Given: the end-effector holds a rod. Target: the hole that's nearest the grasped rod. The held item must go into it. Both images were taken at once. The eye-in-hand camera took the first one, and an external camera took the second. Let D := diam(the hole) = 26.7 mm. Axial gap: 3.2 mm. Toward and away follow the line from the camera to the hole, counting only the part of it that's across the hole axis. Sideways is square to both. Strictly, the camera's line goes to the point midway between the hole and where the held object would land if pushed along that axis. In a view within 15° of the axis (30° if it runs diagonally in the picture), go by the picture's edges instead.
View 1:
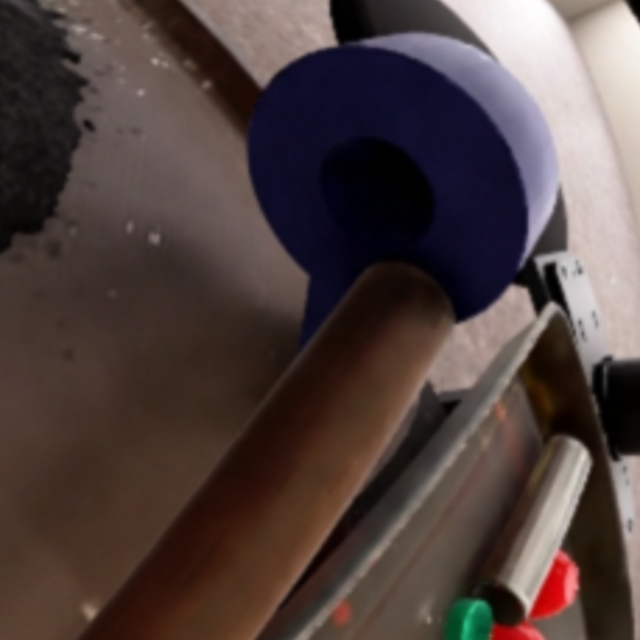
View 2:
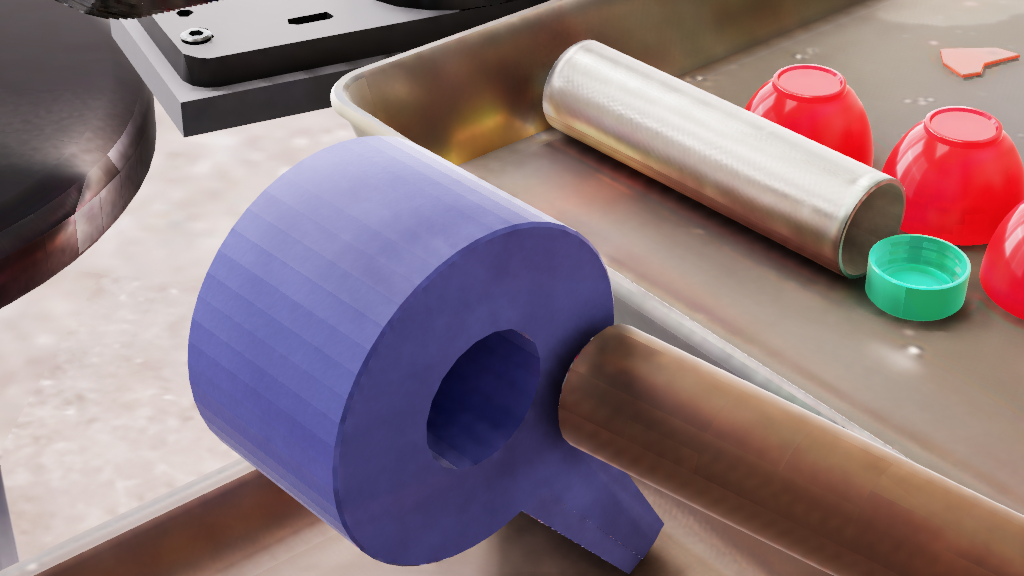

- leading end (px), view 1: [406, 305]
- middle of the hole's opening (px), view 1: [374, 195]
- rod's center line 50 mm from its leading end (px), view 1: [306, 451]
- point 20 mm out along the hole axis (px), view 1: [331, 227]
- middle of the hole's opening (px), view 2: [484, 399]
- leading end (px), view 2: [594, 382]
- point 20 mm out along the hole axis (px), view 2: [567, 454]
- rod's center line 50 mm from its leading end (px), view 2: [829, 497]
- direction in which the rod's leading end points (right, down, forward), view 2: [-0.75, -0.35, 0.57]
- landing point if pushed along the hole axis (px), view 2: [581, 374]
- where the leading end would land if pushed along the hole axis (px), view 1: [411, 299]

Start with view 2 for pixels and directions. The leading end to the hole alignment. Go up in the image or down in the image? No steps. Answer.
down

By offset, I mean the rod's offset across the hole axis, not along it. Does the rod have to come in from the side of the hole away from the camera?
Yes

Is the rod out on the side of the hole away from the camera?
Yes

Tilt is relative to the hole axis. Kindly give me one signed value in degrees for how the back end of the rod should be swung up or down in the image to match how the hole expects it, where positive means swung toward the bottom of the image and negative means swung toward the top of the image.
+5°

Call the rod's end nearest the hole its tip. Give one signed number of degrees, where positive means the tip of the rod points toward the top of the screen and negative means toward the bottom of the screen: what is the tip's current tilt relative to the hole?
-5

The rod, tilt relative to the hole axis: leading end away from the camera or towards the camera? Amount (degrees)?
towards, 1°
